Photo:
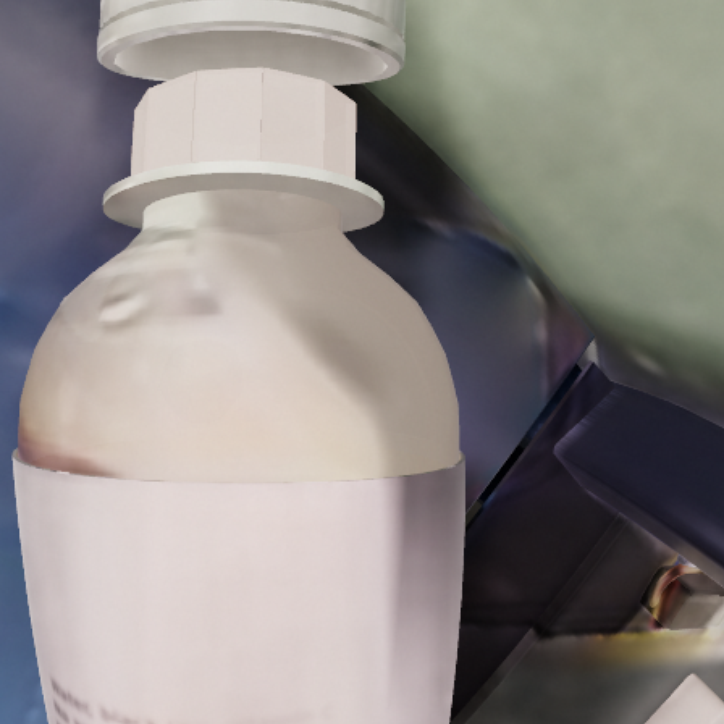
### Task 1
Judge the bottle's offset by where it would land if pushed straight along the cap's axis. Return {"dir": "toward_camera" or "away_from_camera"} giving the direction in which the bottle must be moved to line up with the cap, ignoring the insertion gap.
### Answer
{"dir": "toward_camera"}

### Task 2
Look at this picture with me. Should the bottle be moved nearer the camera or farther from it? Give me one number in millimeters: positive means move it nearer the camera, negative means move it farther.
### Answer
+14.2 mm

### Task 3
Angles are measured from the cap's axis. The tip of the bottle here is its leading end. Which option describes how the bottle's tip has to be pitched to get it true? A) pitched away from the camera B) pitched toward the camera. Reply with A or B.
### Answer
B

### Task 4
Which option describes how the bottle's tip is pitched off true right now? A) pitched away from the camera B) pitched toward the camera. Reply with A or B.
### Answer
A
